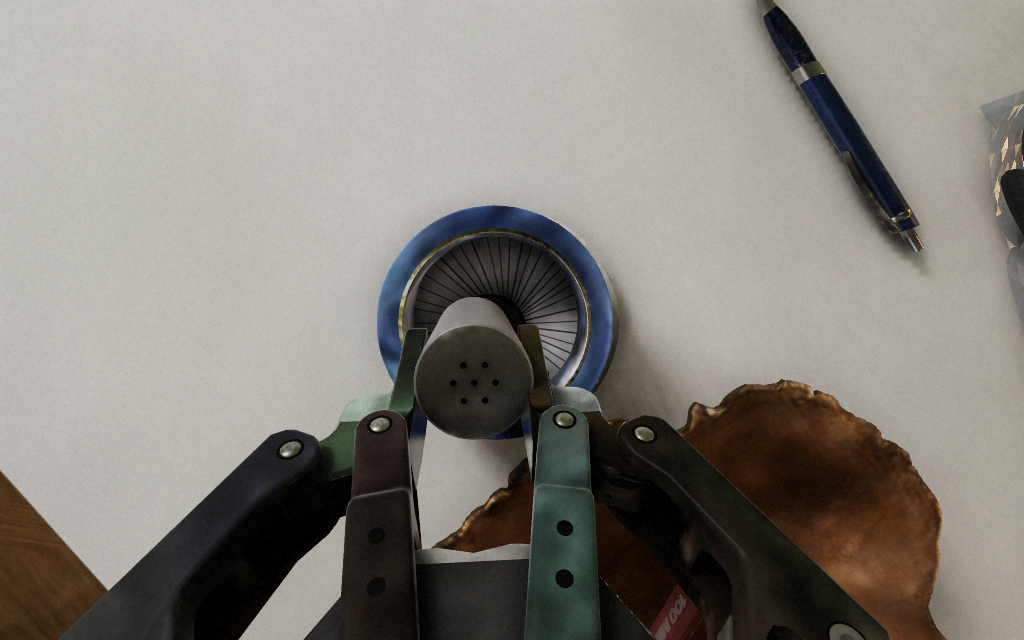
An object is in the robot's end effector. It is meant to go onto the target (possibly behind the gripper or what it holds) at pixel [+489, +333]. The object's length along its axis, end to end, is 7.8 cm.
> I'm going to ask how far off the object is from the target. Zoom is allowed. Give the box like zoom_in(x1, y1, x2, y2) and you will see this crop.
zoom_in(410, 240, 590, 420)
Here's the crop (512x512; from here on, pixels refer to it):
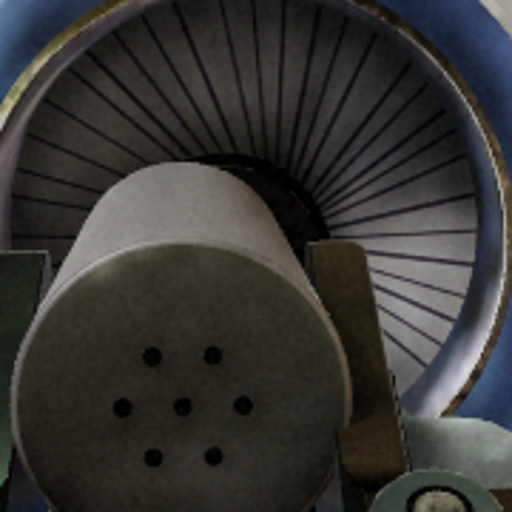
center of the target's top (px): (225, 264)
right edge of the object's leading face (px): (285, 264)
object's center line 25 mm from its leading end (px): (182, 297)
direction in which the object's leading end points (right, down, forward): [-0.08, -0.14, 0.99]
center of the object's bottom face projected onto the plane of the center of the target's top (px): (182, 264)
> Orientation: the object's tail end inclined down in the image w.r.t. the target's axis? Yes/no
yes
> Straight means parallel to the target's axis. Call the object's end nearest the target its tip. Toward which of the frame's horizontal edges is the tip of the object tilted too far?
Toward the top edge
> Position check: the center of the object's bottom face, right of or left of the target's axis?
left
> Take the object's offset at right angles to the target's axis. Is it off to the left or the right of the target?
left
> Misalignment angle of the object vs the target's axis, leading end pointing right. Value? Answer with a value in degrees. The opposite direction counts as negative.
-3
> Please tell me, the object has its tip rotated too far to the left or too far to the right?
Too far to the left.
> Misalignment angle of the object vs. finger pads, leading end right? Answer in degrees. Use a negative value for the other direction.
-1
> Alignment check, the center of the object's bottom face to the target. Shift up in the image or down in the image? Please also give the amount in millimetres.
0.1 mm down
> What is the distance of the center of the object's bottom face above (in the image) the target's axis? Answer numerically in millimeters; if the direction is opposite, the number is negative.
0.1
